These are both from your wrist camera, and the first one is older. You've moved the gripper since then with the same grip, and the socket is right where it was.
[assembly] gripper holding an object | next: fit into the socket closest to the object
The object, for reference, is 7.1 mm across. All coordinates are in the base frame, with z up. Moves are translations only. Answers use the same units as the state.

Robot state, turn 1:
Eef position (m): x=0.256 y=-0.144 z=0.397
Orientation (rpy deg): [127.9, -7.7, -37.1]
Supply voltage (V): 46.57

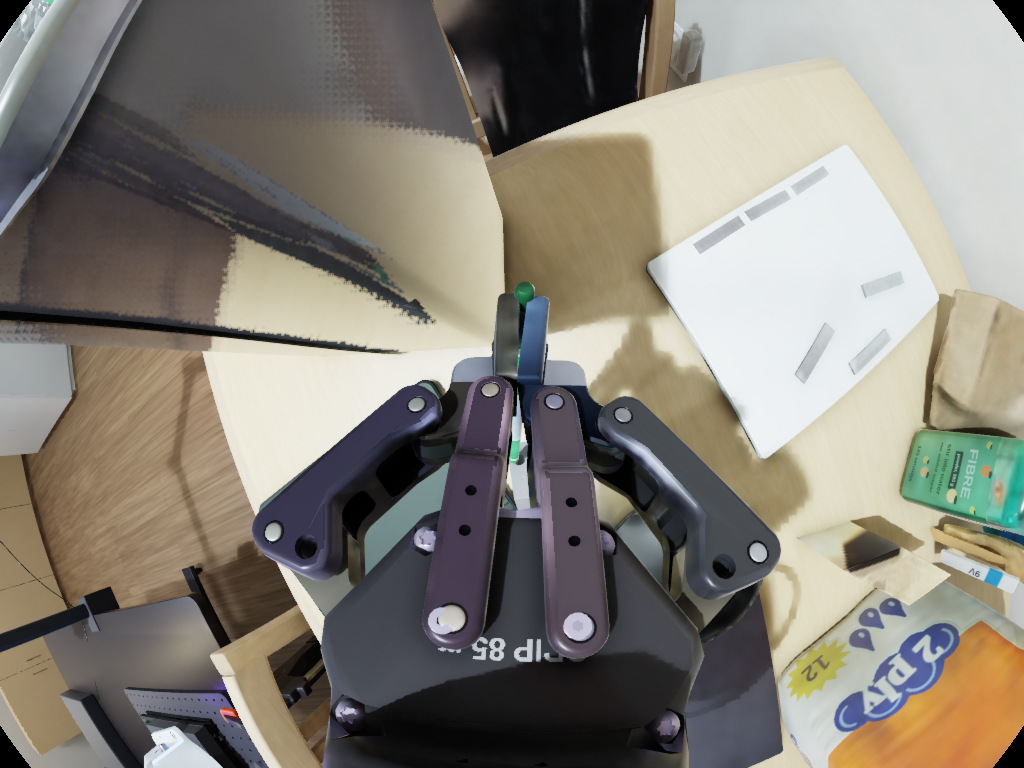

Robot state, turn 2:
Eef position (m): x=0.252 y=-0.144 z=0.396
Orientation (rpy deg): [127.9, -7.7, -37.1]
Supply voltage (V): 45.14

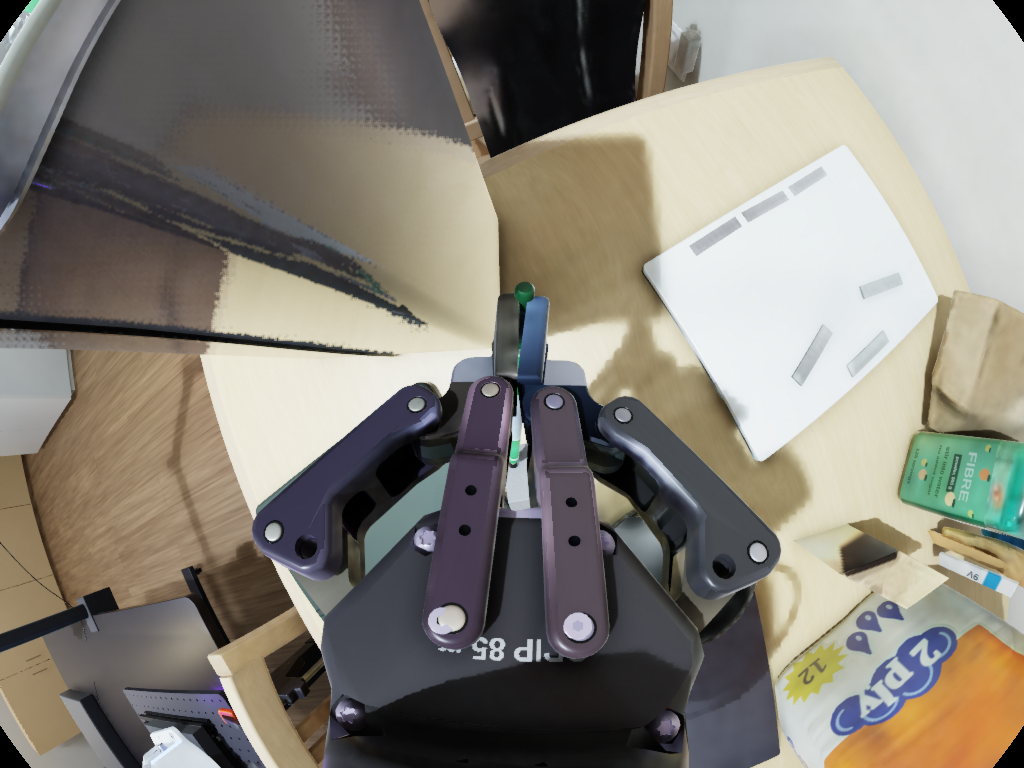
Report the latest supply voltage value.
45.14 V
